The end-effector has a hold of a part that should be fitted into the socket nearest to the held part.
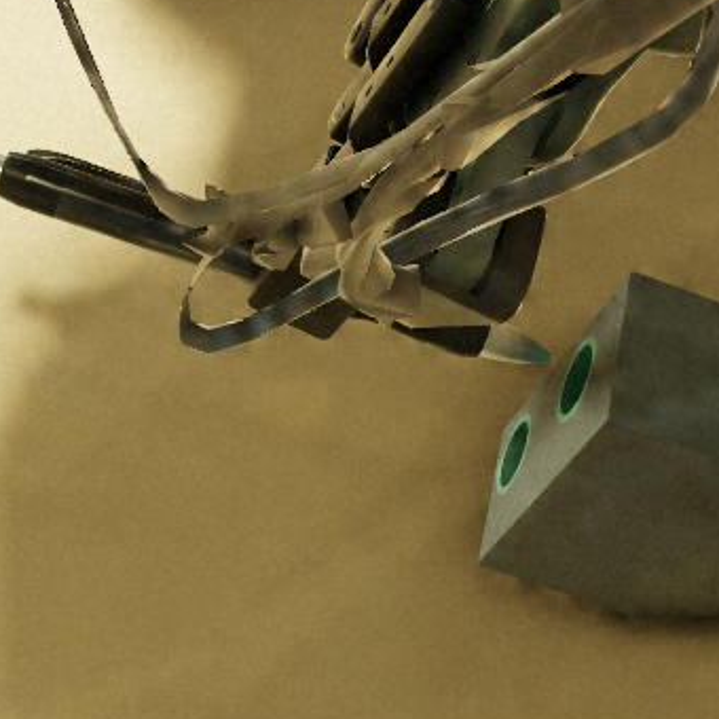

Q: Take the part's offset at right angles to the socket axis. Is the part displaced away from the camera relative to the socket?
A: Yes
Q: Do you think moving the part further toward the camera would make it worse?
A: No
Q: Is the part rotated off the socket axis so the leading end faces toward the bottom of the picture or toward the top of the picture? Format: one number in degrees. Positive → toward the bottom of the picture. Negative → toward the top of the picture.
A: -1
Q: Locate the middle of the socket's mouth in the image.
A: (576, 379)
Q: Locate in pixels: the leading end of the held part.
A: (550, 358)
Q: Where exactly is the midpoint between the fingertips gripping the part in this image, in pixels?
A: (293, 289)
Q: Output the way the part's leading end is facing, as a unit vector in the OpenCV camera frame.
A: [0.94, 0.30, 0.14]
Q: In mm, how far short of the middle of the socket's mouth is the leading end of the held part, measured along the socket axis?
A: 5.8 mm
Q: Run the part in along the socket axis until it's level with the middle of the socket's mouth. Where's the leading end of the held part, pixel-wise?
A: (572, 366)
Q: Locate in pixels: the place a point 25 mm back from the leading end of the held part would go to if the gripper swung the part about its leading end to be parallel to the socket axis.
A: (451, 323)
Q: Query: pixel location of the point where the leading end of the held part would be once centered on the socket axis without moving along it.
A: (552, 371)
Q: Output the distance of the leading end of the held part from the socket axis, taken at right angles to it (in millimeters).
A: 7.4
